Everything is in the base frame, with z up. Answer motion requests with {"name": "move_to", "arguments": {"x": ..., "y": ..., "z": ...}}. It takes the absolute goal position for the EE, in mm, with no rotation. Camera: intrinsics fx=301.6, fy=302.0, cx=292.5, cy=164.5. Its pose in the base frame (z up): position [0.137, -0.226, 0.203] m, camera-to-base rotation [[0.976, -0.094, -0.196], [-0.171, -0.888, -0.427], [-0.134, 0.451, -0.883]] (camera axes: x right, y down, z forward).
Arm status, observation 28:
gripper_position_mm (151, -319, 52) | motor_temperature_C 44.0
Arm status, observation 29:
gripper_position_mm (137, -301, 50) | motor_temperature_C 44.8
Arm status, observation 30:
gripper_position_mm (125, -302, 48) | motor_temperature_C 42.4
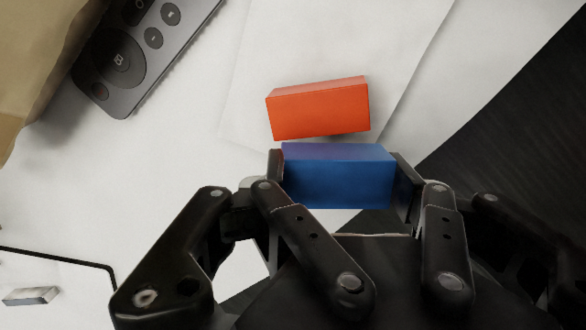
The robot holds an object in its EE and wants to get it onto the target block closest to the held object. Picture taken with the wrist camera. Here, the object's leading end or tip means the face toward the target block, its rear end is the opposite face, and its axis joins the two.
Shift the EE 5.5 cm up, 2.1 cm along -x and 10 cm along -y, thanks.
{"name": "move_to", "arguments": {"x": 104, "y": -402, "z": 103}}
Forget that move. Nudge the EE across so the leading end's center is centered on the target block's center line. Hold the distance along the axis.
{"name": "move_to", "arguments": {"x": 121, "y": -273, "z": 48}}
